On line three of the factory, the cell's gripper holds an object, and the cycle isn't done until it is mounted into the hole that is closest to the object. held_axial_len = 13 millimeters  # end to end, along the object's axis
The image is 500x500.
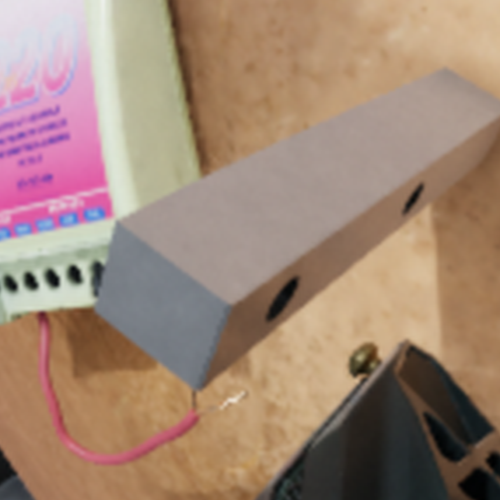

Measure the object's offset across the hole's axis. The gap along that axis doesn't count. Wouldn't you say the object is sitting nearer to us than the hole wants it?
No
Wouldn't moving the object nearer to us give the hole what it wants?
Yes
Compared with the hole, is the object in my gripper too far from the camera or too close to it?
It's too far from the camera.
